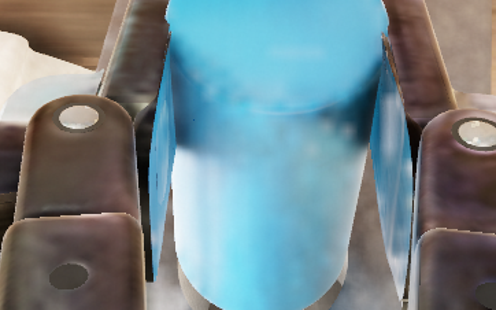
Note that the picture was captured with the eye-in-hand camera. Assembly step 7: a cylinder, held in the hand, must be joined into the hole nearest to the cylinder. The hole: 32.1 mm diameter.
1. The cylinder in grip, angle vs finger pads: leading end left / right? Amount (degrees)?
Left, 1 degree

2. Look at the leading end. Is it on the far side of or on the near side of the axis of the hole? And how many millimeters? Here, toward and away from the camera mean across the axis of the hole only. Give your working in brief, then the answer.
Leading end at x=261, y=238, hole at x=262, y=256
Gap along the axis ≈ 12.1 mm
Pushed straight in, it lands at x=268, y=266
Its miss has a component of 10.6 px to the near side
Scale that way ≈ 5.06 px/mm
Offset = 10.6 / 5.06 = 2.1 mm
Answer: Near side, 2.1 mm

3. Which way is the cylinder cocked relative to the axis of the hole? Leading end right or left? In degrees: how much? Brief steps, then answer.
Leading end at x=261, y=238
50 mm back along its center line: x=276, y=61
If it were straight, that would be at x=224, y=85
The difference has a component of 56.1 px right
At about 7.12 px/mm, that's 56.1 / 7.12 = 7.9 mm
Its back end leans asin(7.9 / 50) = 9° that way, so its leading end points left
Answer: Left, 9 degrees

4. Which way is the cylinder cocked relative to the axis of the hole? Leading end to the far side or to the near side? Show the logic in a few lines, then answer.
Leading end at x=261, y=238
50 mm back along its center line: x=276, y=61
If it were straight, that would be at x=224, y=85
The difference has a component of 13.5 px to the far side
At about 5.93 px/mm, that's 13.5 / 5.93 = 2.3 mm
Its back end leans asin(2.3 / 50) = 3° that way, so its leading end points to the near side
Answer: Near side
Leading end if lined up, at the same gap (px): x=255, y=228
